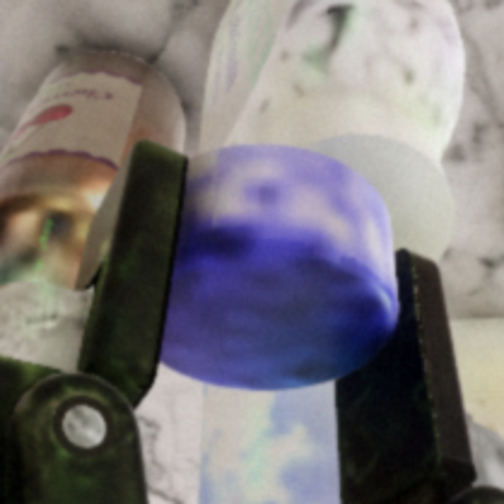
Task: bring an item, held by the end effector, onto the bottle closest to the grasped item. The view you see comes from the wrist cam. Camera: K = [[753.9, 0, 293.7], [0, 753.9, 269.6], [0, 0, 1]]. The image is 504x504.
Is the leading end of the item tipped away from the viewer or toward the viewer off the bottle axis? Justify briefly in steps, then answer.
Leading end at (263, 235)
10 mm back along its center line: (261, 287)
If it were straight, that would be at (265, 272)
The difference has a component of 16.1 px away from the viewer
At about 5.56 px/mm, that's 16.1 / 5.56 = 2.9 mm
Its back end leans asin(2.9 / 10) = 17° that way, so its leading end points toward the viewer
Answer: toward
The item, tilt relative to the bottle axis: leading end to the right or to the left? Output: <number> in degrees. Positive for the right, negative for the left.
6
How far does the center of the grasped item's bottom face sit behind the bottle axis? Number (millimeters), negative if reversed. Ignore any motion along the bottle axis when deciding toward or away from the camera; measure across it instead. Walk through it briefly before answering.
Leading end at (263, 235), bottle at (350, 230)
Gap along the axis ≈ 8.7 mm
Pushed straight on, it lands at (262, 207)
Its miss has a component of 35.4 px toward the viewer
Scale that way ≈ 5.09 px/mm
Offset = 35.4 / 5.09 = 7.0 mm
Answer: -7.0
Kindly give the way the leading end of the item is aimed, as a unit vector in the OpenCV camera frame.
[0.02, -0.80, 0.61]
